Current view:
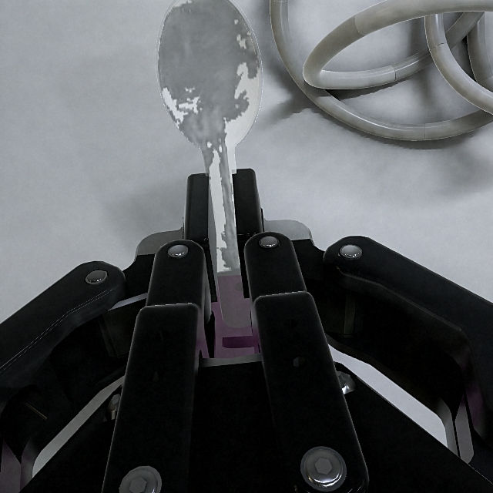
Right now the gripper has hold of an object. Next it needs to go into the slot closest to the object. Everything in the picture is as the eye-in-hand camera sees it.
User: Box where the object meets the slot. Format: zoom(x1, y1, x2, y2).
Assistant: zoom(180, 230, 320, 370)
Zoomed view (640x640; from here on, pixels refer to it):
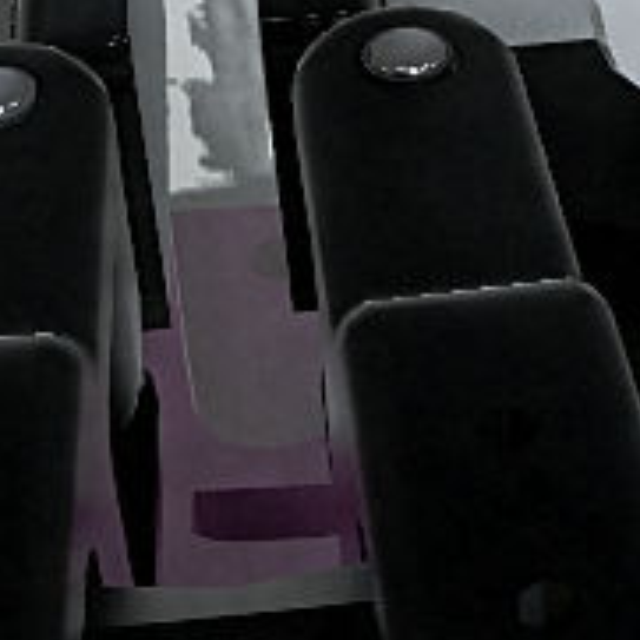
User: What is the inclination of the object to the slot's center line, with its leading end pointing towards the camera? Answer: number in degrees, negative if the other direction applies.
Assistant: -1.1
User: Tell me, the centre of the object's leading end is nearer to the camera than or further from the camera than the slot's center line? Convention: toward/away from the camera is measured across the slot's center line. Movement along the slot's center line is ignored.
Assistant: further
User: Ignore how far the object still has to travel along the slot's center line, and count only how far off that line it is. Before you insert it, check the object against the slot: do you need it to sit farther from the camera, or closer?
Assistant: Closer
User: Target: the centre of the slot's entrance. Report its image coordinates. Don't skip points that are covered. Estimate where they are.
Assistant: x=280, y=512
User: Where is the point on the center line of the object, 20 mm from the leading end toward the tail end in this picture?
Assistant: x=252, y=269
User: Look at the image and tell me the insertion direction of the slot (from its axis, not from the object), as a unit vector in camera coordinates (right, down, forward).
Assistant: [0.07, 0.79, 0.61]
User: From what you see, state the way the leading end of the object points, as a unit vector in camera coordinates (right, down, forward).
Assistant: [0.07, 0.78, 0.62]
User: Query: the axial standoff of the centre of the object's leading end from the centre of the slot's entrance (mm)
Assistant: 6.8
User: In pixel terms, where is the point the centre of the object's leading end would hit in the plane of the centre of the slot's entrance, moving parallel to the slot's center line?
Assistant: x=277, y=494
